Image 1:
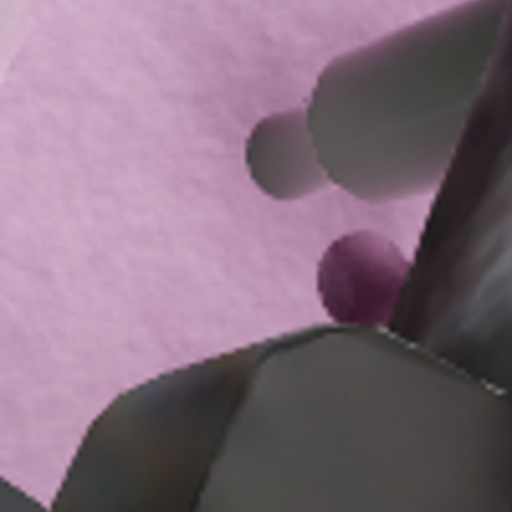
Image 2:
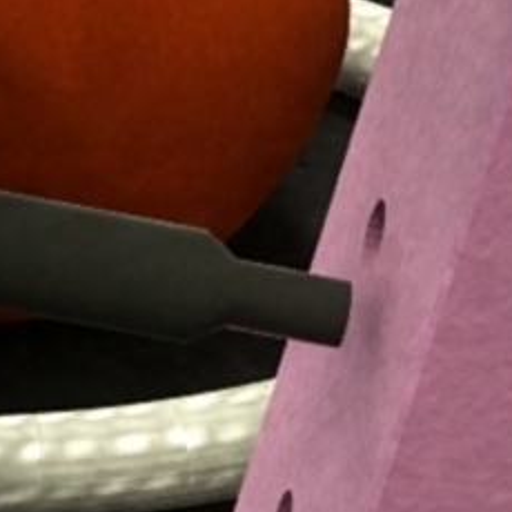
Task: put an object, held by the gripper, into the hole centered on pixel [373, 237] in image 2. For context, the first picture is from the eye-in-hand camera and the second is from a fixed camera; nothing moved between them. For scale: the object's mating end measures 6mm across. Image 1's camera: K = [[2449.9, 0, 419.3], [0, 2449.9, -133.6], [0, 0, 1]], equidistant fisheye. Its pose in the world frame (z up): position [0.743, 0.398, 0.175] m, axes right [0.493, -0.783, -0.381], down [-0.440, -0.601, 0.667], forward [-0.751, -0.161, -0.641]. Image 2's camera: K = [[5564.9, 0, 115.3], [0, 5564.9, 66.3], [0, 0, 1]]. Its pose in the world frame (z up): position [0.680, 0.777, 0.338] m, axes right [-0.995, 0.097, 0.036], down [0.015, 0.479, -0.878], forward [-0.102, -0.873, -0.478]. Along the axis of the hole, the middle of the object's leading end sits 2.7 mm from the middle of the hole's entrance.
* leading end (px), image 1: [287, 157]
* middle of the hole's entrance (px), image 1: [365, 282]
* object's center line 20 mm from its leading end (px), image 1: [437, 104]
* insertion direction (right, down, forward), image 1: [-0.43, 0.23, 0.87]
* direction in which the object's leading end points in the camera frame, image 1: [-0.48, 0.26, 0.84]
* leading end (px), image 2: [344, 314]
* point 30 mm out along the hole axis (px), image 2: [46, 162]
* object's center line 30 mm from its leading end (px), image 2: [6, 251]
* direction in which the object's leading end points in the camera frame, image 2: [0.98, 0.19, 0.11]
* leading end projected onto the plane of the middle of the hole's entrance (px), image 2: [373, 321]
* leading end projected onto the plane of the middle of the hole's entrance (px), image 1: [271, 162]
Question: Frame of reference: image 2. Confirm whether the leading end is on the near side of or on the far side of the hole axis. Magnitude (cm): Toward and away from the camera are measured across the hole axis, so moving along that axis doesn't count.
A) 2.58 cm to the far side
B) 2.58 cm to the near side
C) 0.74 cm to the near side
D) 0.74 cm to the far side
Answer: C
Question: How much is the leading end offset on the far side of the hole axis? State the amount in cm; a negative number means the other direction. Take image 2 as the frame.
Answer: -0.74
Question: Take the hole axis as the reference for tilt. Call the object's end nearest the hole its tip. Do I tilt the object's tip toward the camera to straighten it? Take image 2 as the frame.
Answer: No.
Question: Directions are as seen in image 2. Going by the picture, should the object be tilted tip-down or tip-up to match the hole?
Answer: tip-down
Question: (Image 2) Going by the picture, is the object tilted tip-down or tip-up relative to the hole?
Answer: tip-up
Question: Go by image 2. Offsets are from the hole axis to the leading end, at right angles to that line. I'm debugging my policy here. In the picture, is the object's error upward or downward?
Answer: Downward
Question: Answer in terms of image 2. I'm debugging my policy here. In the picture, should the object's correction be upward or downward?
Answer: Upward
